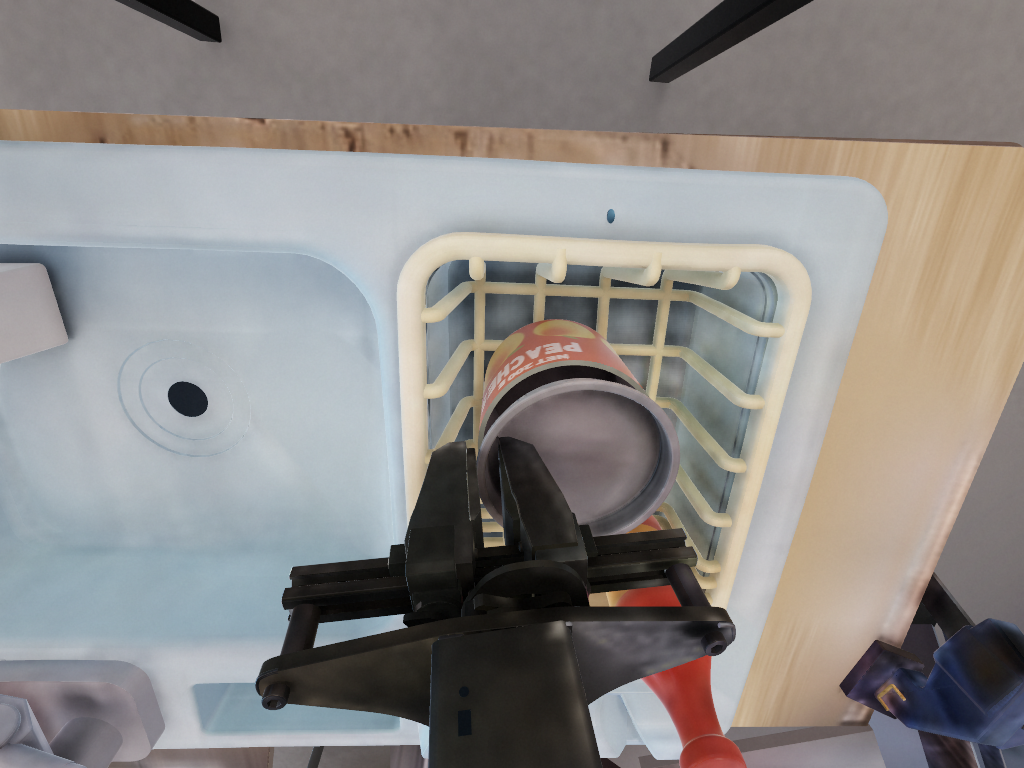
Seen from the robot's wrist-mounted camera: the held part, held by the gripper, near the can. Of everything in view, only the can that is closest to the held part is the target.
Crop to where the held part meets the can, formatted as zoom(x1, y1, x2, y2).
zoom(420, 260, 780, 620)
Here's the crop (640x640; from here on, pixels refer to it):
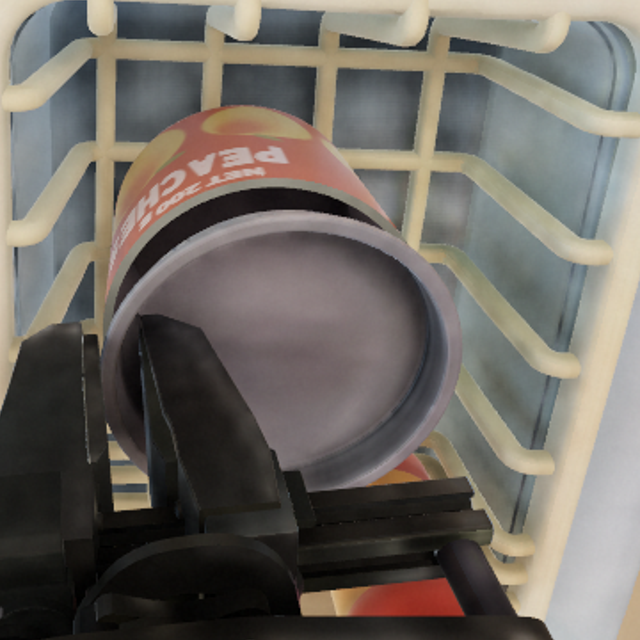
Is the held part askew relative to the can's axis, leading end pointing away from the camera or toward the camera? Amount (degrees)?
6° toward
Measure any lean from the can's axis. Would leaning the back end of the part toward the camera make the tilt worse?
No
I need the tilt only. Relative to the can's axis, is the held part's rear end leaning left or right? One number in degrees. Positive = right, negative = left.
1
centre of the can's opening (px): [266, 331]
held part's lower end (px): [273, 349]
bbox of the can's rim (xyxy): [110, 185, 420, 459]
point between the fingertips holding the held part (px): [120, 367]
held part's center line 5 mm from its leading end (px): [278, 366]
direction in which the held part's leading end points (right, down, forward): [-0.07, -0.47, 0.88]
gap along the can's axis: 7 mm
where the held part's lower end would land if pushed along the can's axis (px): [268, 331]
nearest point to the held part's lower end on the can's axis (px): [271, 349]
